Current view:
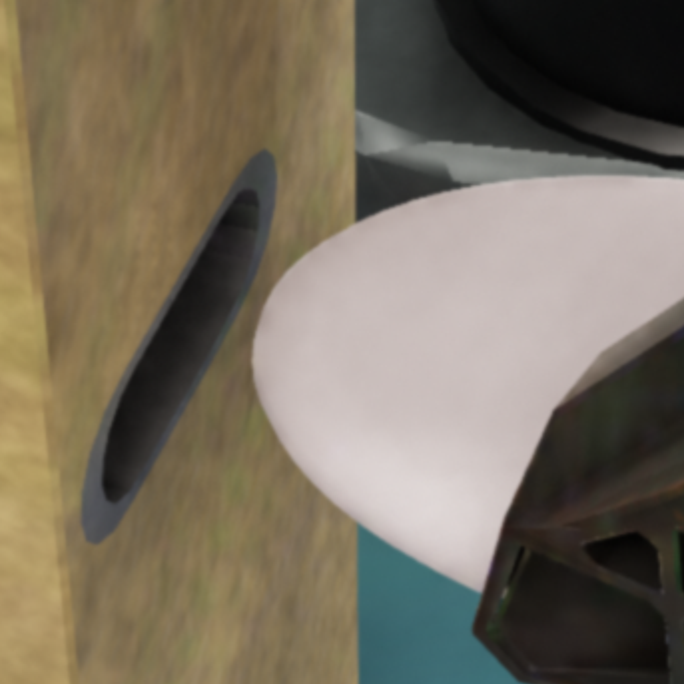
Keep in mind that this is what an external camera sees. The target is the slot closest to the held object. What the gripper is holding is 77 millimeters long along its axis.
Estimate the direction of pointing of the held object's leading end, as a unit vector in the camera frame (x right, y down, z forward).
[-0.78, -0.30, 0.55]

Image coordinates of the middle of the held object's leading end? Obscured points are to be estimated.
(283,285)

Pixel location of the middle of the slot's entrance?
(184,341)

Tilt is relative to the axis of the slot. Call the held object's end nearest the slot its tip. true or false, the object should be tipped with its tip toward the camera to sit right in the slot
true

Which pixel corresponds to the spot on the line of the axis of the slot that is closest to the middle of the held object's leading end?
(259,356)

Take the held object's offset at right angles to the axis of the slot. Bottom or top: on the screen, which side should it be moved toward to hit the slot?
bottom

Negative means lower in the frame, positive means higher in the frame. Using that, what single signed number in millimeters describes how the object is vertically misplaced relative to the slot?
+6 mm

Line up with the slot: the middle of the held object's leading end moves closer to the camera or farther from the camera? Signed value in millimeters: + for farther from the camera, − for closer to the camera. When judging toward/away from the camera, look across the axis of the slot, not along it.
-2

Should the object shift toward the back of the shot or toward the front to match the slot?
Toward the front

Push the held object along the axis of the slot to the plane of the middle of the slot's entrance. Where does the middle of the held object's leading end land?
(207,270)

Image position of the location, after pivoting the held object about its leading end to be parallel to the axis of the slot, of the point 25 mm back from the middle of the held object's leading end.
(573,343)

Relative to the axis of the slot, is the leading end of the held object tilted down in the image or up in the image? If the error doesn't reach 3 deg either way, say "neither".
Up

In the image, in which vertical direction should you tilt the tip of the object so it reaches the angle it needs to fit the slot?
Down

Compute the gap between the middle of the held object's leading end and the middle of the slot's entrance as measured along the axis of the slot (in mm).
7 mm

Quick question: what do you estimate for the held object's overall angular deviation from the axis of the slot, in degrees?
13 deg
